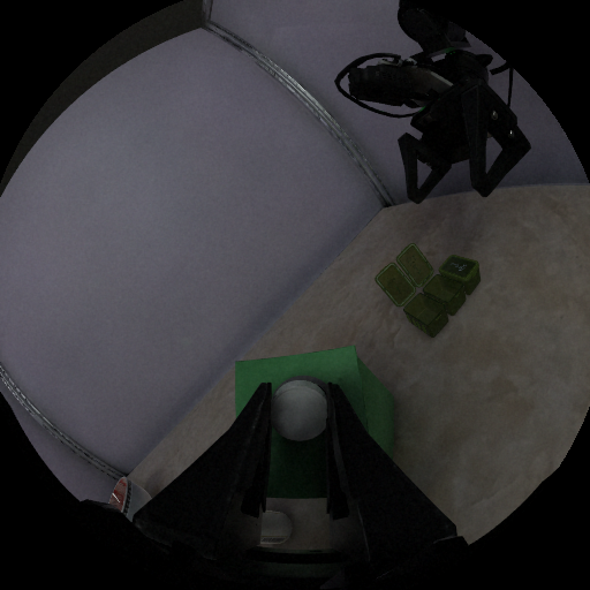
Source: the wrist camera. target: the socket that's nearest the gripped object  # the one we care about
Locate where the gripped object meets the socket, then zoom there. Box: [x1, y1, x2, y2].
[250, 360, 370, 480]
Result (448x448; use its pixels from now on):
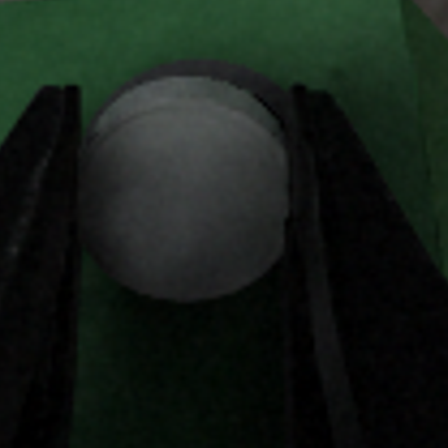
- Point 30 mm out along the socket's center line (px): (143, 173)
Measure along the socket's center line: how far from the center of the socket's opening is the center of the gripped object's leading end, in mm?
Hard to tell from nearly end-on: probably 5 to 18 mm. A look from the side would help.
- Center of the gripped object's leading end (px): (186, 173)
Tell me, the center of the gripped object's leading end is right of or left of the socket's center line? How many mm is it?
0.2 mm right
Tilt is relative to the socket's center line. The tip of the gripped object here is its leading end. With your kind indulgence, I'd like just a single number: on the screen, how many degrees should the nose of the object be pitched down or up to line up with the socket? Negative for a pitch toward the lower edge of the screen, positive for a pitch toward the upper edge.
-20°
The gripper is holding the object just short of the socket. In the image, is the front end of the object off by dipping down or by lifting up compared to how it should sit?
up
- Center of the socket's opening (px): (195, 177)
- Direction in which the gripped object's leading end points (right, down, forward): [0.03, 0.19, 0.98]
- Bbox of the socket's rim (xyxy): [95, 79, 300, 276]
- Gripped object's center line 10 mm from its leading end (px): (185, 198)
